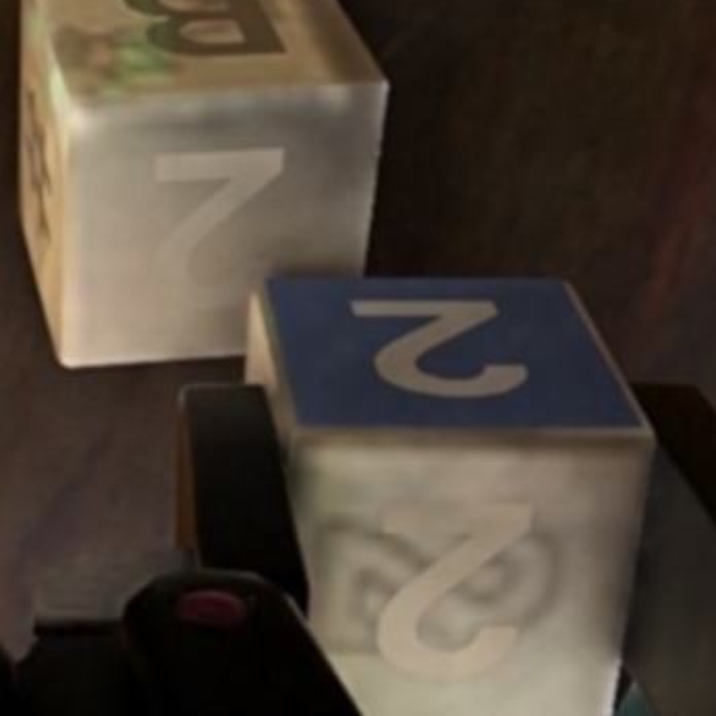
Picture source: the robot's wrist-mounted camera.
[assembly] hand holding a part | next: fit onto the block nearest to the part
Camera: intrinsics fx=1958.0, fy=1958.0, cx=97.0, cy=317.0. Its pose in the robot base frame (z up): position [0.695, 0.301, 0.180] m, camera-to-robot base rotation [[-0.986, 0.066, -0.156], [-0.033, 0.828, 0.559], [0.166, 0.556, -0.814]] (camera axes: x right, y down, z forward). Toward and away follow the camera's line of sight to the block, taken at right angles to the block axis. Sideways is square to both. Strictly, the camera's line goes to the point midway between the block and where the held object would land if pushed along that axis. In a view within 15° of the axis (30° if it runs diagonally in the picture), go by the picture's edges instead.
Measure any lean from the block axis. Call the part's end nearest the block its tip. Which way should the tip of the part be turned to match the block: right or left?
Left

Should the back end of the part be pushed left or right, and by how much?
Right, 4°
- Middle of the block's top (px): (220, 231)
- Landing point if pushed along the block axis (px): (371, 362)

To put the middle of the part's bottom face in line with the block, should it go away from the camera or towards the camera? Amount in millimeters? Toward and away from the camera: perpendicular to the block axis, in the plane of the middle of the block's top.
Towards, 22 mm

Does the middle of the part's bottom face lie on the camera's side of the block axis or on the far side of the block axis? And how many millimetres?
Far side, 22 mm
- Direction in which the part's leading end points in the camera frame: [-0.03, -0.44, 0.90]

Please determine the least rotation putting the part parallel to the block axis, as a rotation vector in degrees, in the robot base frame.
[-8, -8, 0]

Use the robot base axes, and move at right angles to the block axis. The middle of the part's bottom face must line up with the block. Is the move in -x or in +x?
+x
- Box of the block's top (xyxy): [58, 80, 392, 373]
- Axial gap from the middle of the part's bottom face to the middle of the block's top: 9 mm

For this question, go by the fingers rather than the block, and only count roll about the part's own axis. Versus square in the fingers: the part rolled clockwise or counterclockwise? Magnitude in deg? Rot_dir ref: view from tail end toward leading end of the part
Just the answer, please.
0°

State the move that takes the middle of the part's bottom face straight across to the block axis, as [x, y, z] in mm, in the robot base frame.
[16.4, -16.3, 0.0]
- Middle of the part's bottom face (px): (396, 415)
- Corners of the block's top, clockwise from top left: (65, 96), (392, 80), (357, 351), (58, 373)

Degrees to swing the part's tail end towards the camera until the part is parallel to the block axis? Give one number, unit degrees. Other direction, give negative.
-10

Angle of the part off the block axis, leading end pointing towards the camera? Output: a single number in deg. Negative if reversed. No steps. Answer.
-10
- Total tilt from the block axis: 11°
